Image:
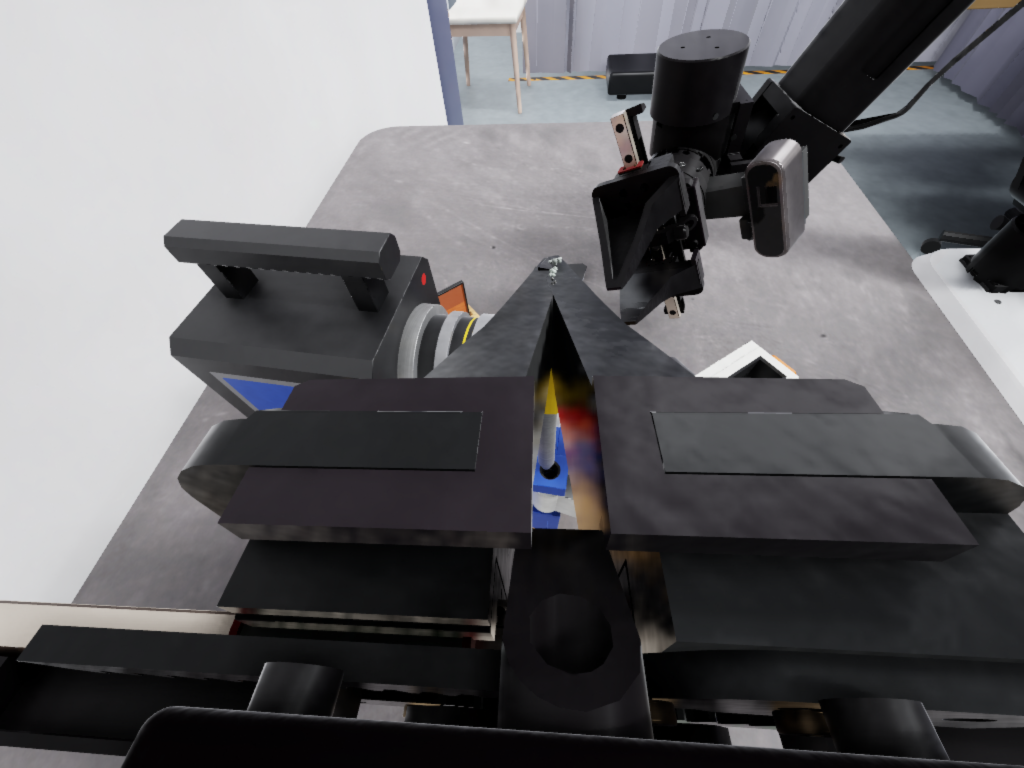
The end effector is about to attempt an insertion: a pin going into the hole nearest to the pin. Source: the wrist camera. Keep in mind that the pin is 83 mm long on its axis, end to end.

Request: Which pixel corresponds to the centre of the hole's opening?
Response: (550, 469)
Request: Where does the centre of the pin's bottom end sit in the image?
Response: (546, 465)
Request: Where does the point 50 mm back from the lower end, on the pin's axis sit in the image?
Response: (547, 398)
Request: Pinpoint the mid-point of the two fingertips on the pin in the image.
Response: (550, 281)
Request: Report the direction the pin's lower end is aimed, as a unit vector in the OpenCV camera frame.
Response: [0.06, 0.61, 0.79]
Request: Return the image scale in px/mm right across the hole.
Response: 2.2
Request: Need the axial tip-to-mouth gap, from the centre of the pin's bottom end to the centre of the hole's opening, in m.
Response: 0.005 m
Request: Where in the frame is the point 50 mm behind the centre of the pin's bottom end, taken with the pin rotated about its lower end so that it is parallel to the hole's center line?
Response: (548, 406)
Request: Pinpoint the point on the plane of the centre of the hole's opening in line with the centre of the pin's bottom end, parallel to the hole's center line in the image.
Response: (545, 470)
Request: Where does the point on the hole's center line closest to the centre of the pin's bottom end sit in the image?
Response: (550, 465)
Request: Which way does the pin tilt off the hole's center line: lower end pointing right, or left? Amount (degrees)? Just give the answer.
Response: Right, 0.8°
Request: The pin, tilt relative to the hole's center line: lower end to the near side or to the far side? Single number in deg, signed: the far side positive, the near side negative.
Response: -3.4
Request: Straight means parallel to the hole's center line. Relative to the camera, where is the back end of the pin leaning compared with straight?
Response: Away from the camera
